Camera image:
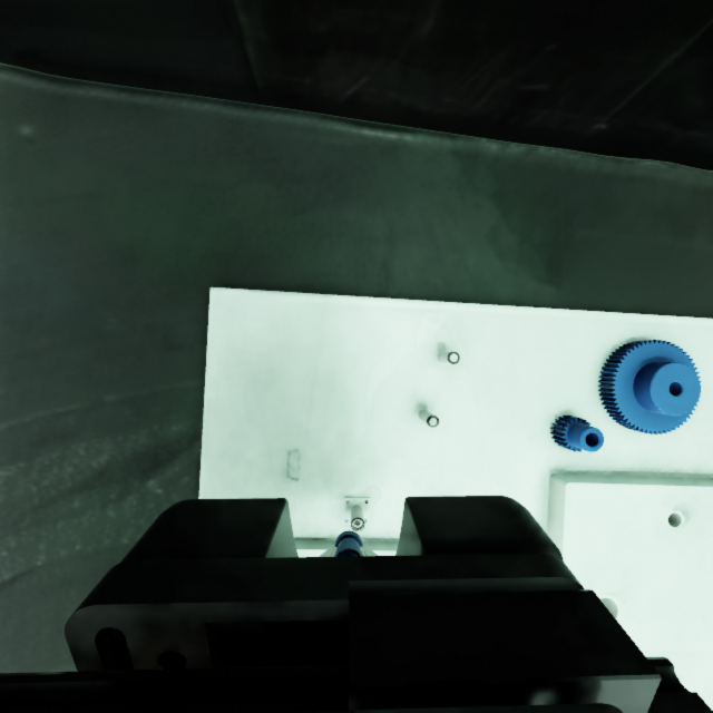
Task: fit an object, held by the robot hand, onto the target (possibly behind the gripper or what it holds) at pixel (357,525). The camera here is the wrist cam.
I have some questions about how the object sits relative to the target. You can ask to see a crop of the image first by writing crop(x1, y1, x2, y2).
crop(300, 470, 420, 590)
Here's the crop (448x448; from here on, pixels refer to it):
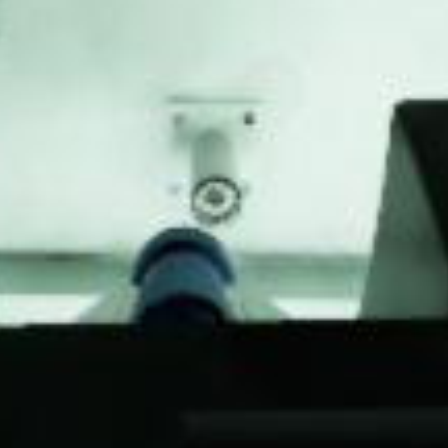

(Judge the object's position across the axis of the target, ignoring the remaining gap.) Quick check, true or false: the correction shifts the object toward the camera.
False

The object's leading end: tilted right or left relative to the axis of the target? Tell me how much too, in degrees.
1 deg right

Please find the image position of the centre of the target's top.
(216, 204)

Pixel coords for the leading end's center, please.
(182, 277)

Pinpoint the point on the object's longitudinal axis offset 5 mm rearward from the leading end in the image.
(182, 299)

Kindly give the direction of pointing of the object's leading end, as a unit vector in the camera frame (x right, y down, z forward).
[-0.02, 0.08, 1.00]

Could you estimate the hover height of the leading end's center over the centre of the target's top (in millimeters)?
21.4

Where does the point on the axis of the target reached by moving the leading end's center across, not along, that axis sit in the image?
(225, 297)

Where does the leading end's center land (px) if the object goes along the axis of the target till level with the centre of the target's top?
(180, 187)

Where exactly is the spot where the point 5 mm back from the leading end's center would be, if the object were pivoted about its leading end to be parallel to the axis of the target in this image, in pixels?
(183, 302)
